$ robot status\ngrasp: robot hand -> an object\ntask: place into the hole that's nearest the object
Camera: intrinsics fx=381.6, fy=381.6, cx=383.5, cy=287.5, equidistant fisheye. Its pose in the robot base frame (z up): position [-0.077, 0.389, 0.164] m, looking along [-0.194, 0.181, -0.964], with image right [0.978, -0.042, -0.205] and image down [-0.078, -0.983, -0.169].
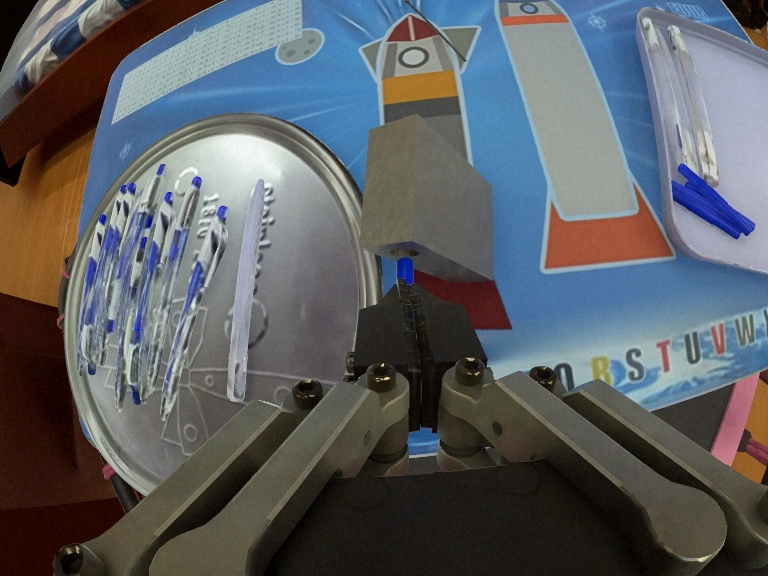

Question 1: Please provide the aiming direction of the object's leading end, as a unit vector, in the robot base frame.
[0.02, 0.99, -0.16]
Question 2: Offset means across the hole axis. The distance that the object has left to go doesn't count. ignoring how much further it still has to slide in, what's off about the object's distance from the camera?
it's too far
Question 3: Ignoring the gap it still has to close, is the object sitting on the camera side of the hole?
No
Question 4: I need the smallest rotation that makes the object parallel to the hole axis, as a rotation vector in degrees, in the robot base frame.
[9, -1, -5]
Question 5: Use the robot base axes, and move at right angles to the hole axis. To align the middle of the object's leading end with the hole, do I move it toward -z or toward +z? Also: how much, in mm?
2.2 mm +z
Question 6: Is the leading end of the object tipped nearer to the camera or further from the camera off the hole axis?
further
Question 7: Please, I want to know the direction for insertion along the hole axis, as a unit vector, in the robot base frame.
[0.10, 0.99, 0.00]
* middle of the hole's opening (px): (404, 252)
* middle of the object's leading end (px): (404, 259)
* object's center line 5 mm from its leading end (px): (404, 272)
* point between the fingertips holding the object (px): (404, 288)
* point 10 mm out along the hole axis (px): (403, 280)
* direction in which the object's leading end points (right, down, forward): [0.01, -0.94, 0.33]
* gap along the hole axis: 1.8 mm
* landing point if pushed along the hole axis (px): (405, 254)
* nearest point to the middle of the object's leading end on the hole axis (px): (404, 257)
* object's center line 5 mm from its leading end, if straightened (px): (404, 272)
